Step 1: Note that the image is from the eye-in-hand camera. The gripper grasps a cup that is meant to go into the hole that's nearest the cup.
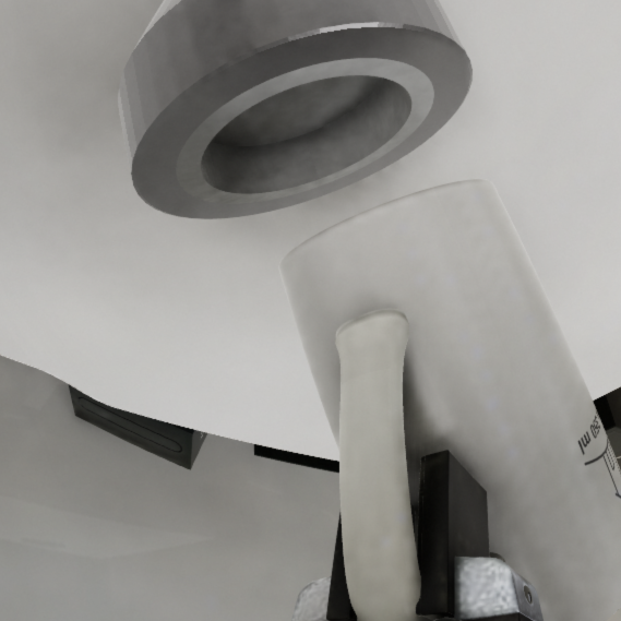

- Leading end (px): (385, 225)
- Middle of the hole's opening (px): (308, 141)
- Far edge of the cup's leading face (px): (387, 239)
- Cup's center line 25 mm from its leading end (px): (415, 301)
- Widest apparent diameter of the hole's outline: 222 px
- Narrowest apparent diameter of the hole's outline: 94 px
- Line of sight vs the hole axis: 65°
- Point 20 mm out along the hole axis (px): (327, 195)
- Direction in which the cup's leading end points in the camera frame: [-0.37, -0.93, 0.01]
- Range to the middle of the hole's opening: 17.6 cm
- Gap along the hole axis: 37 mm
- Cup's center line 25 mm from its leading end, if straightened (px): (415, 301)
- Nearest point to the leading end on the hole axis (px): (345, 243)
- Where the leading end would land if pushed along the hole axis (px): (345, 122)

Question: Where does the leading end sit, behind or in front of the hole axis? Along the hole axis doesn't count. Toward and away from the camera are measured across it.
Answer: In front

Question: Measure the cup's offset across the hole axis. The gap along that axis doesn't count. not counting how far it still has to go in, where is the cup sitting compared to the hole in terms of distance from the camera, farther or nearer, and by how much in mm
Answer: nearer, 4 mm

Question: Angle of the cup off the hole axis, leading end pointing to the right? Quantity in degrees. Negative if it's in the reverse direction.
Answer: 0

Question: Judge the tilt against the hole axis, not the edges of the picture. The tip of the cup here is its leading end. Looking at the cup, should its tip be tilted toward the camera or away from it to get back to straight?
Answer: away
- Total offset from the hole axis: 14 mm
